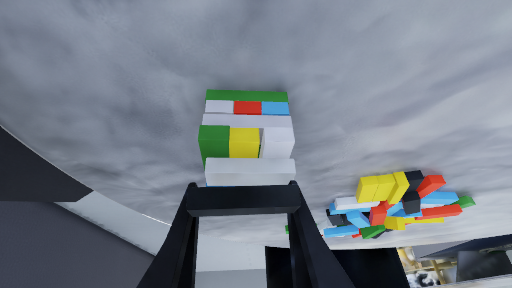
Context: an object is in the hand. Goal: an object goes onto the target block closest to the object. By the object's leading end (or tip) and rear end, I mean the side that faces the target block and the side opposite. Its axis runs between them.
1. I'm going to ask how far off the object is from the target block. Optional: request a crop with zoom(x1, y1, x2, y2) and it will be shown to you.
zoom(160, 100, 340, 280)
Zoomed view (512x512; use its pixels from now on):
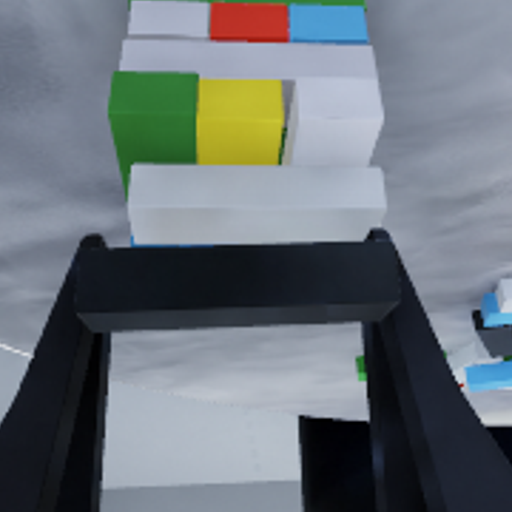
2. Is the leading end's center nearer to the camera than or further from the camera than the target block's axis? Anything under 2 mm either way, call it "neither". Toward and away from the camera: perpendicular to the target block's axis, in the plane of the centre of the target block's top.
neither
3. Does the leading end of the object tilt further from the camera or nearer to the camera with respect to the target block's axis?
nearer
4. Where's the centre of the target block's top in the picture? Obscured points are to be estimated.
[239, 143]
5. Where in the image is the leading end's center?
[238, 257]
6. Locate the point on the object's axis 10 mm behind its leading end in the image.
[240, 316]
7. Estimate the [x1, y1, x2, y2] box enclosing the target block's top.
[194, 118, 286, 165]
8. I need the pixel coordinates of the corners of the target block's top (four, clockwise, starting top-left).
[194, 118], [286, 119], [279, 165], [196, 165]
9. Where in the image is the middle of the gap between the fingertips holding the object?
[237, 240]
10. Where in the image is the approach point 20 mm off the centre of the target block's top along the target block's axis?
[240, 237]
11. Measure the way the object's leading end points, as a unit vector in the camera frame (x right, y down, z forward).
[-0.05, -0.88, 0.47]
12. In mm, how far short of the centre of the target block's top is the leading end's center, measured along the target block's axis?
23.7 mm
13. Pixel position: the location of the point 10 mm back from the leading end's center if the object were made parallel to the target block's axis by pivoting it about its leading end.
[238, 314]
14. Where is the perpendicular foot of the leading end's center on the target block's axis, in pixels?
[240, 257]
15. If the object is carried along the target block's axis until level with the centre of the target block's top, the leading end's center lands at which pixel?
[237, 144]
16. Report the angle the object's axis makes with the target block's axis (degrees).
7.8
